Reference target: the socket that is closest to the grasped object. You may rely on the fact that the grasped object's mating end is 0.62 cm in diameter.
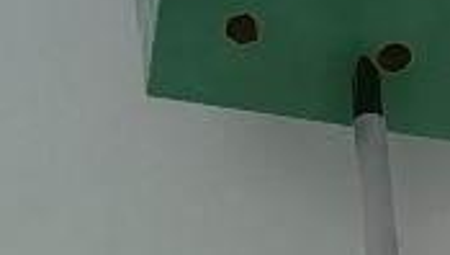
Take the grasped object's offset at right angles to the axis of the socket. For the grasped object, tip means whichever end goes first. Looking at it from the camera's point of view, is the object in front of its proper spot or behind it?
front
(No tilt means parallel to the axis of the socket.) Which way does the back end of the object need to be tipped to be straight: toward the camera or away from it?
The back end needs to be tipped toward the camera.
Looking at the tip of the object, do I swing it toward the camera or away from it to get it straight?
Away
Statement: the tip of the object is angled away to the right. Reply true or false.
true
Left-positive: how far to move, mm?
-5.9 mm
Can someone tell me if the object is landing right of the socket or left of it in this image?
It's landing left of it.
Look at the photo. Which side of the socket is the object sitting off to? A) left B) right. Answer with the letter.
A
